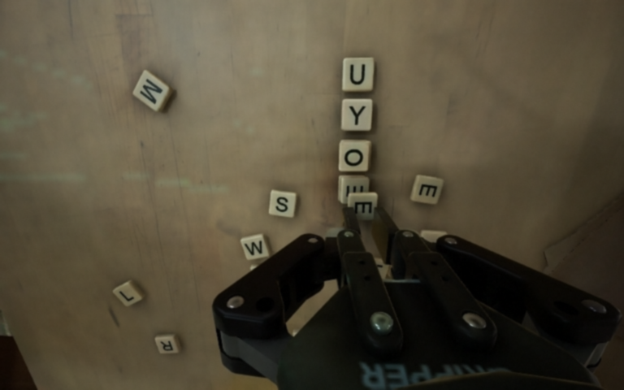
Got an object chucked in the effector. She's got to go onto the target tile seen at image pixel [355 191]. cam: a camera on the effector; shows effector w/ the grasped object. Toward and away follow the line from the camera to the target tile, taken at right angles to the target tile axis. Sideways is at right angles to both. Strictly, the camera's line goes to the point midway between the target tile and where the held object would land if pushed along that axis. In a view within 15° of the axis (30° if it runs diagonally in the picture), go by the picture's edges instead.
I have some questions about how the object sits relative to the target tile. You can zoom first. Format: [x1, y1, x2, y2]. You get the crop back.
[310, 150, 410, 250]
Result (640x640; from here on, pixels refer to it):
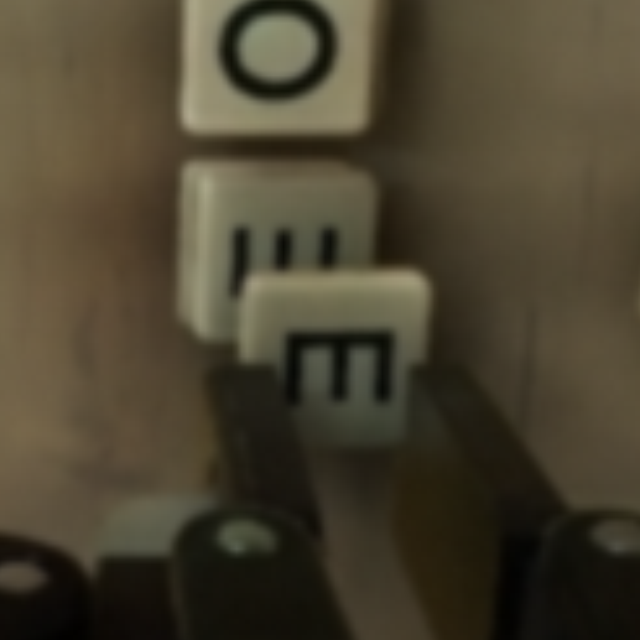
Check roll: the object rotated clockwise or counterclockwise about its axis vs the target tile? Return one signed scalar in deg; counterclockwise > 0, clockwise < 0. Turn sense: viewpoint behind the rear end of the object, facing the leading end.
1
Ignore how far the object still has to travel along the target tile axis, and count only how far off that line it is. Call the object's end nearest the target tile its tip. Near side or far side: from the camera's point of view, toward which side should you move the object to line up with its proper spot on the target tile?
Near side
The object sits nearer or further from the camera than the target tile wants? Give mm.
Further, 9.4 mm.
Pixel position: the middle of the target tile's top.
(286, 263)
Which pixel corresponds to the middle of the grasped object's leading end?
(329, 353)
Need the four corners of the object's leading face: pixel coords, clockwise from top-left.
(242, 269), (423, 266), (413, 435), (237, 437)
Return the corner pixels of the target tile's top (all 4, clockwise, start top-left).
(201, 177), (381, 178), (369, 347), (195, 345)
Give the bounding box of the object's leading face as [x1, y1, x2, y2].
[237, 266, 423, 437]
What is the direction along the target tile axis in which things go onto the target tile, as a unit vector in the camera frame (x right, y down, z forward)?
[0.03, -0.31, 0.95]
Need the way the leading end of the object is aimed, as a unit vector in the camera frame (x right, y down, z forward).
[0.00, -0.29, 0.96]
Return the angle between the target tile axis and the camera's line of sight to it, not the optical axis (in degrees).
19
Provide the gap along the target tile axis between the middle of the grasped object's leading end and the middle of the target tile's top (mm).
5.4
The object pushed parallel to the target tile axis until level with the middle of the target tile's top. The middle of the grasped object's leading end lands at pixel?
(321, 336)
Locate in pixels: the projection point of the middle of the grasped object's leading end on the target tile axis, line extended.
(293, 278)
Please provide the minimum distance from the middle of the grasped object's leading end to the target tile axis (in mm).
9.4
